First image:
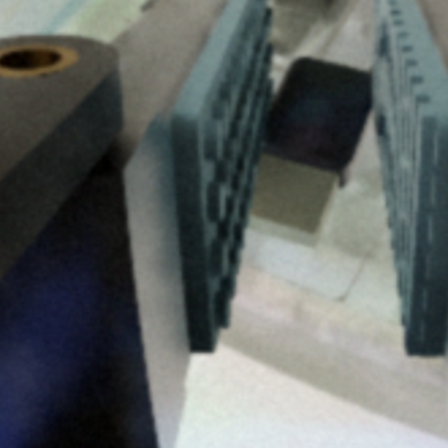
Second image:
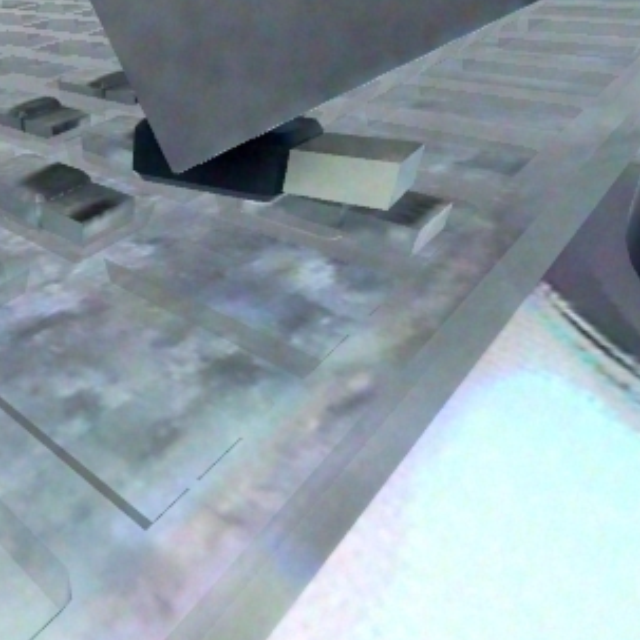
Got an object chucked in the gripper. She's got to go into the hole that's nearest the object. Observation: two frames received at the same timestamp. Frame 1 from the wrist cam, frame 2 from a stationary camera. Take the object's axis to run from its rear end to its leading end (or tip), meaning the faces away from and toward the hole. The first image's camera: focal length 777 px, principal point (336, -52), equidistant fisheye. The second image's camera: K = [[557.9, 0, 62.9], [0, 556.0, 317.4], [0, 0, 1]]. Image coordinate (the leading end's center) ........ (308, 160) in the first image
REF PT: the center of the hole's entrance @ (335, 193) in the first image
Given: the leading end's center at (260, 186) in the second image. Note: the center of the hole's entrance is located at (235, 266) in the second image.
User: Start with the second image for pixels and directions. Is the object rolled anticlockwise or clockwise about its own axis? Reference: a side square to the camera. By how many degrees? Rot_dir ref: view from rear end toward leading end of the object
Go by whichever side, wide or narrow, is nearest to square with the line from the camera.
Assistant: clockwise, 20°

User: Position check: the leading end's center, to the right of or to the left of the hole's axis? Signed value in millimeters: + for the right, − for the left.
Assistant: +1.7

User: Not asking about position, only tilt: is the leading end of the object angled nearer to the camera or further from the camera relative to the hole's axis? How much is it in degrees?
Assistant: nearer, 10°

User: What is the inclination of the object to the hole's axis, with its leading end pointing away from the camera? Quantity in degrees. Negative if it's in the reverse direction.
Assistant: -10

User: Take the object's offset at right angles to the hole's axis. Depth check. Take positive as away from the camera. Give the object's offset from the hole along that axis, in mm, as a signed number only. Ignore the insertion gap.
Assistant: -2.0

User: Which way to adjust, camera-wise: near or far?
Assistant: Far.

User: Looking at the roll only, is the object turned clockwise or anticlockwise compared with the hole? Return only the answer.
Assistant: anticlockwise

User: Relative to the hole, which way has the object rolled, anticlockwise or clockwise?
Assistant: anticlockwise

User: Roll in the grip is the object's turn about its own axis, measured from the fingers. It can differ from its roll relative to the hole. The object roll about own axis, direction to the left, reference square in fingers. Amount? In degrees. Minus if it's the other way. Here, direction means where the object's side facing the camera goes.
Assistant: +18
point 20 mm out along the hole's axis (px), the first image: (312, 119)
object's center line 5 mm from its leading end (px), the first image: (308, 141)
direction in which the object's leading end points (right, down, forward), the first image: [-0.01, 0.75, 0.66]
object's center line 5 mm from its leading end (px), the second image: (268, 142)
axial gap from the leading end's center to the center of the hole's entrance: 12.6 mm
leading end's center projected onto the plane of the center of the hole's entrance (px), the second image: (248, 275)
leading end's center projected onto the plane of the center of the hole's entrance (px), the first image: (323, 203)

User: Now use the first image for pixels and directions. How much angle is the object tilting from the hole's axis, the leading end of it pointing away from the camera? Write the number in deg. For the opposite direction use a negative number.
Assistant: +4
